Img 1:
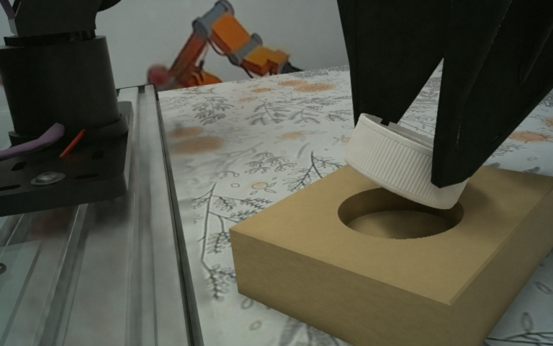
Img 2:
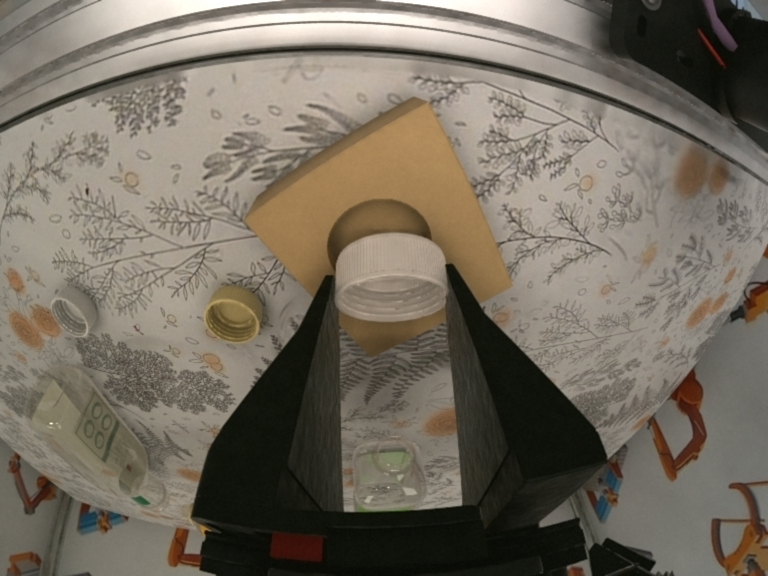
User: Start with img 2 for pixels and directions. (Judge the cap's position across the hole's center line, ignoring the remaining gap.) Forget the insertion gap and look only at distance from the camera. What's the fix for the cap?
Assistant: Move it toward the camera.
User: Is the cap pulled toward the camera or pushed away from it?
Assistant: pushed
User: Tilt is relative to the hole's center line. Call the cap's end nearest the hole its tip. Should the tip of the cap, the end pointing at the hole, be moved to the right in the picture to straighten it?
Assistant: No
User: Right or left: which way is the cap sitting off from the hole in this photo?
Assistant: right
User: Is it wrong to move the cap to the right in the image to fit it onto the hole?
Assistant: Yes
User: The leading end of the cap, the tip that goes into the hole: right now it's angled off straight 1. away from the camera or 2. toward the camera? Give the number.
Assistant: 2
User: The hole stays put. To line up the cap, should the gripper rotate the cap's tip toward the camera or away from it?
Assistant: Rotate the tip 27° away from the camera.
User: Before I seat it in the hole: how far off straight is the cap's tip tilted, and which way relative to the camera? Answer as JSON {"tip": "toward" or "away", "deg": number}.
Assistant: {"tip": "toward", "deg": 27}
